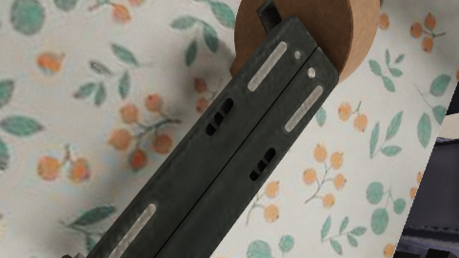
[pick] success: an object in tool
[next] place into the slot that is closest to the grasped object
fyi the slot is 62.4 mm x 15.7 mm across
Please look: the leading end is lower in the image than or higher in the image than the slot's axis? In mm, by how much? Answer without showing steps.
lower, 14.9 mm
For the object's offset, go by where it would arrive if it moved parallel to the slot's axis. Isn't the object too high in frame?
No
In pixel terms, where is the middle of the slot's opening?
[281, 44]
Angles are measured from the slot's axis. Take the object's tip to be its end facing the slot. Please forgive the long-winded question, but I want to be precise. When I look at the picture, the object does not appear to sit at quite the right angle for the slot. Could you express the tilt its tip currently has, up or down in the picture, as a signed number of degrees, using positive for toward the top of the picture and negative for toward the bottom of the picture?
+18°
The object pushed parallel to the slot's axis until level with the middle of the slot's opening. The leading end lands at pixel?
[319, 44]
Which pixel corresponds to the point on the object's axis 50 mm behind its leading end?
[271, 99]
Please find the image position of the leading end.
[309, 50]
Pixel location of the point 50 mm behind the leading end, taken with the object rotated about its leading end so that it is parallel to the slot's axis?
[258, 81]
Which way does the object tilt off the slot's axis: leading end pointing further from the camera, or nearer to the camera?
further
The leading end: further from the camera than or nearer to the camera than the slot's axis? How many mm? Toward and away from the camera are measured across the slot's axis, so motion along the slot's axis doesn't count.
nearer, 28.7 mm
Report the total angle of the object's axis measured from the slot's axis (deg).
18°
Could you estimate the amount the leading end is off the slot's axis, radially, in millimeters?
32.4 mm
